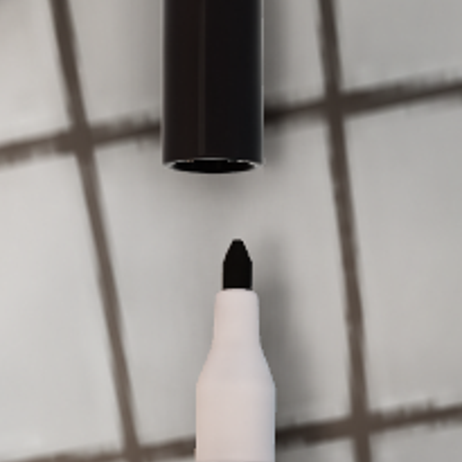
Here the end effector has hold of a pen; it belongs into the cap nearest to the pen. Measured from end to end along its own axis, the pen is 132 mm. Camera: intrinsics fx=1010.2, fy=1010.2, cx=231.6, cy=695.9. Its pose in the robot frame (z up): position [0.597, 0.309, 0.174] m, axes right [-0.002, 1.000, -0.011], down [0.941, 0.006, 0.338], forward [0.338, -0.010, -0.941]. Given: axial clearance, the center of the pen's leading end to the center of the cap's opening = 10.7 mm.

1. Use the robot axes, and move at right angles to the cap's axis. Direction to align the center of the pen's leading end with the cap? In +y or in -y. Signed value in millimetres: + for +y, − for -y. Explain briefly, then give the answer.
Move right ≈ -3.5 mm, along [0.00, 1.00, -0.02]
Move away from the camera ≈ 9.6 mm, along [0.00, -0.02, -1.00]
y: -3.5 × 1.0 + 9.6 × -0.02 = -3.7 mm
=> -3.7
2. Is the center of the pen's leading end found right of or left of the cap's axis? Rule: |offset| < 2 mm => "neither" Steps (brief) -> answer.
Leading end at (237, 240), cap at (212, 166)
Gap along the axis ≈ 10.7 mm
Pushed straight in, it lands at (237, 156)
Its miss has a component of 24.8 px right
Scale that way ≈ 6.98 px/mm
Offset = 24.8 / 6.98 = 3.6 mm
=> Right
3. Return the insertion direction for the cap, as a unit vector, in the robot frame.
[-1.00, 0.00, 0.00]
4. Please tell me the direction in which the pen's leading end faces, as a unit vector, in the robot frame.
[-0.98, 0.01, -0.17]
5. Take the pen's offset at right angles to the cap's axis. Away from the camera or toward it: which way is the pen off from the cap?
toward
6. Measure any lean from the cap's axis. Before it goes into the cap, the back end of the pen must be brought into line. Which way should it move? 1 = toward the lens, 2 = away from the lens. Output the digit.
2
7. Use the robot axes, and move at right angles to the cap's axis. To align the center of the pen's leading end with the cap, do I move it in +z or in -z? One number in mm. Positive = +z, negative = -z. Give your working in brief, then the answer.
Move right ≈ -3.5 mm, along [0.00, 1.00, -0.02]
Move away from the camera ≈ 9.6 mm, along [0.00, -0.02, -1.00]
z: -3.5 × -0.02 + 9.6 × -1.0 = -9.5 mm
=> -9.5
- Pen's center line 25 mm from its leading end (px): (235, 422)
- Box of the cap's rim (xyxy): [173, 160, 252, 172]
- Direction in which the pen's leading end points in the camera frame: [0.01, -0.99, -0.17]
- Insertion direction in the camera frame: [0.00, -0.94, -0.34]
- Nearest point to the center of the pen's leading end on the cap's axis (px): (213, 246)
